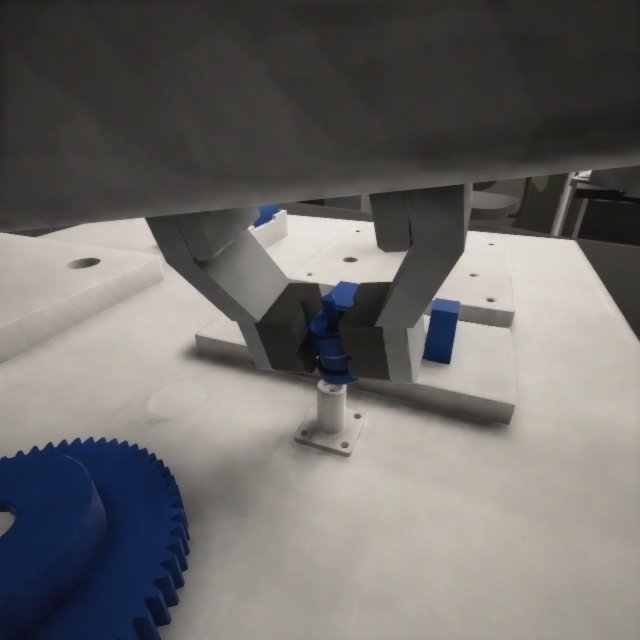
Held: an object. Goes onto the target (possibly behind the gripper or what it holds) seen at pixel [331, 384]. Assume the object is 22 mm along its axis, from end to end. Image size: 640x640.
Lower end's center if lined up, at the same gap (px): (332, 359)
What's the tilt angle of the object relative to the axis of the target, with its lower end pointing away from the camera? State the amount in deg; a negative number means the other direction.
5.3
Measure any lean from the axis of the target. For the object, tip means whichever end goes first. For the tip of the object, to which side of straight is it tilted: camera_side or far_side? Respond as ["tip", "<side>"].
["tip", "far_side"]
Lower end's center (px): (343, 367)
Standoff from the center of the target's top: 8.5 mm
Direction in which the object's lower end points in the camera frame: [0.21, 0.82, 0.53]
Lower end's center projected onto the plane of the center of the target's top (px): (343, 393)
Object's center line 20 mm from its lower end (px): (328, 303)
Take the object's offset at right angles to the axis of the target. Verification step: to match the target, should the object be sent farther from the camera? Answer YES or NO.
YES
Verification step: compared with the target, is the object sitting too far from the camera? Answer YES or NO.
NO
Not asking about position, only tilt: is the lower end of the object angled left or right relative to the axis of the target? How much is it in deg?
Right, 11.6 degrees
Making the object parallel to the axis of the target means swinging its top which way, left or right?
Right
